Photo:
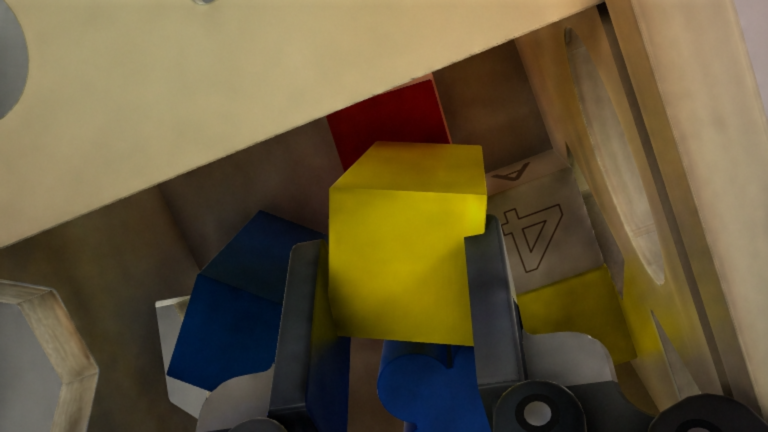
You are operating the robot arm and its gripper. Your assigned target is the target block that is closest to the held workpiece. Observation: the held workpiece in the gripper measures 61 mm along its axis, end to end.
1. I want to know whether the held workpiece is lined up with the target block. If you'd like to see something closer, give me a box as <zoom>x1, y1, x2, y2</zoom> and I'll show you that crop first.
<zoom>180, 0, 550, 370</zoom>
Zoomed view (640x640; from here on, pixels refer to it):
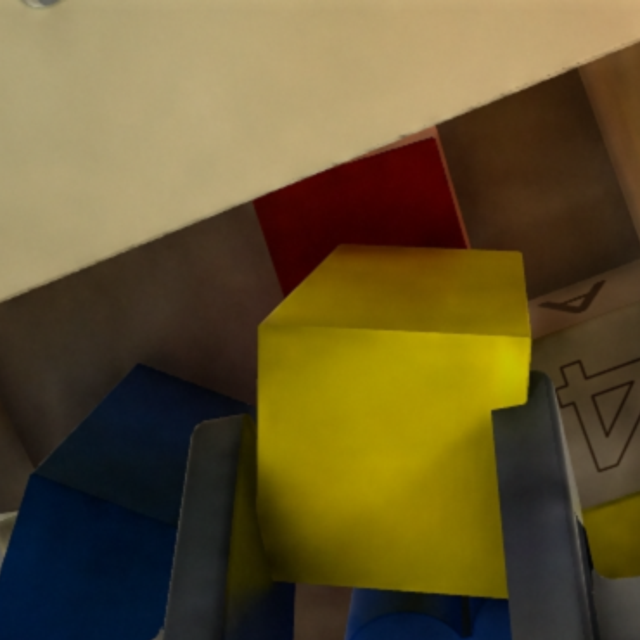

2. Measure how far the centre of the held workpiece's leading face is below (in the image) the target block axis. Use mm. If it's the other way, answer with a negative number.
-0.6

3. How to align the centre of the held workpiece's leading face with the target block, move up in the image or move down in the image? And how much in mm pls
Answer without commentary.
0.6 mm down

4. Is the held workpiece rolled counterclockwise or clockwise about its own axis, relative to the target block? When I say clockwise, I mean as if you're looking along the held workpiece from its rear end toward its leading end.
clockwise

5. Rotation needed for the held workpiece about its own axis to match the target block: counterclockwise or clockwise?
counterclockwise

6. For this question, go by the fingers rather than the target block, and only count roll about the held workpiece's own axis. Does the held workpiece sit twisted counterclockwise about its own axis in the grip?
no

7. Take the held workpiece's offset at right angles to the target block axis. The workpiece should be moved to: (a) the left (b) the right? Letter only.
a

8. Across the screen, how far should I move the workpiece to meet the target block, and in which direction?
4.4 mm to the left

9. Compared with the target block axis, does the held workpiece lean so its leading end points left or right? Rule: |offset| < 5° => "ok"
ok
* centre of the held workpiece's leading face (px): (425, 344)
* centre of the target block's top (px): (396, 346)
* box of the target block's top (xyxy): [249, 138, 522, 530]
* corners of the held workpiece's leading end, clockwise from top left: (338, 242), (522, 251), (509, 443), (334, 431)
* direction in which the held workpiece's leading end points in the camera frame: [0.13, -0.26, 0.96]
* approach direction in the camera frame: [0.07, -0.26, 0.96]
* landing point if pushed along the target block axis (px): (425, 343)
